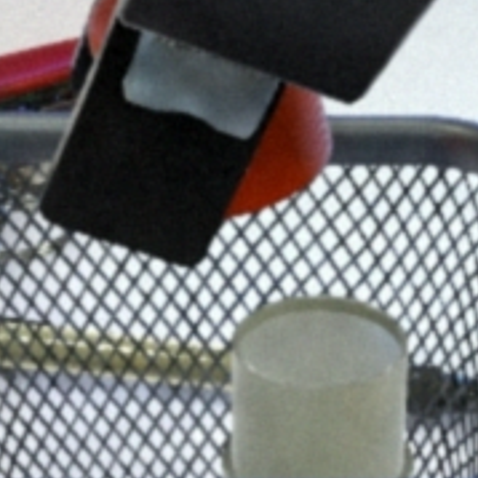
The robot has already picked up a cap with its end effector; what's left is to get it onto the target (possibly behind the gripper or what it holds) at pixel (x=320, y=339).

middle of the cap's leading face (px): [231, 161]
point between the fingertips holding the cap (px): [134, 167]
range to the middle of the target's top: 27.8 cm
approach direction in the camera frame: [-0.02, 0.84, 0.54]
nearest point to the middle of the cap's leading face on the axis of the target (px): [321, 201]
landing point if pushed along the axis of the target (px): [233, 297]
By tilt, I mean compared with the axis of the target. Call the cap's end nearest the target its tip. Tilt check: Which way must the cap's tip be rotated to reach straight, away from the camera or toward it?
The tip must be rotated 5° toward the camera.
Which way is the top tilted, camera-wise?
Toward the camera.
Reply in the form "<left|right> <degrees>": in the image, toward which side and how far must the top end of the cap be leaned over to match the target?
right 12
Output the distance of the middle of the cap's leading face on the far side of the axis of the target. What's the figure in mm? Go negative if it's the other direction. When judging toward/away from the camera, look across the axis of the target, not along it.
11
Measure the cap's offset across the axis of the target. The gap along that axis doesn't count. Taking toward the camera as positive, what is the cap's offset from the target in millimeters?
-11 mm
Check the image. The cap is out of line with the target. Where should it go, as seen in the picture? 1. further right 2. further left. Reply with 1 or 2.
1
